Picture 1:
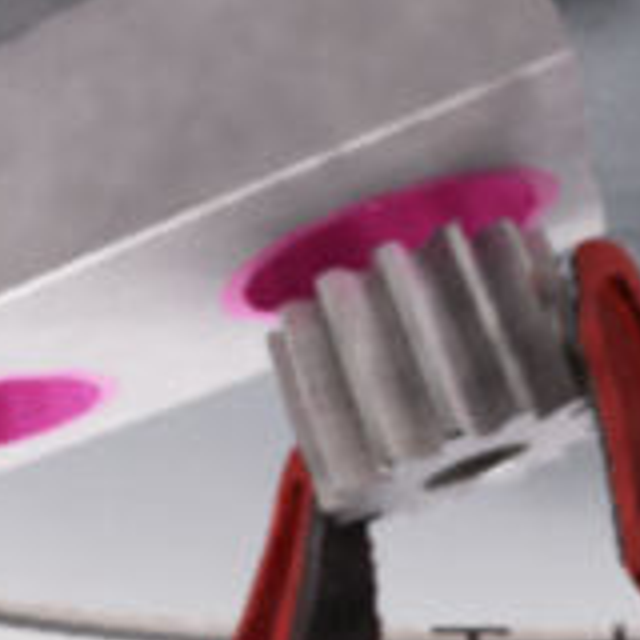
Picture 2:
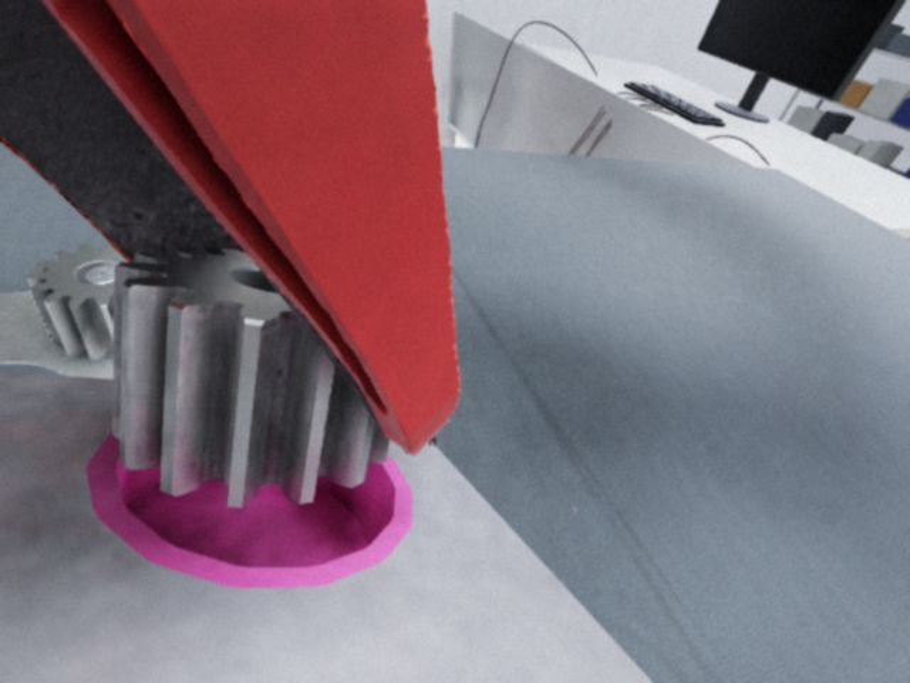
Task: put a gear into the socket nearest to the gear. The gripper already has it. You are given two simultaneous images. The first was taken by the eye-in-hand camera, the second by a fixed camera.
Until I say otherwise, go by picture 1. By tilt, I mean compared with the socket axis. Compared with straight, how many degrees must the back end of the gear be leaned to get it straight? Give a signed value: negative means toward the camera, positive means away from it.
+8°
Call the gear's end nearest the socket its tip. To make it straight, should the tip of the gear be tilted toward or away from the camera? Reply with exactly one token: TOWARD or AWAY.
TOWARD
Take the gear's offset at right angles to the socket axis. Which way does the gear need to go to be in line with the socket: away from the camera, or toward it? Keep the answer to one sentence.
It needs to go away from the camera.
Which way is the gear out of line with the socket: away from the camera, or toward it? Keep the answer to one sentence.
It is out of line toward the camera.
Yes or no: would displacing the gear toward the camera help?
No
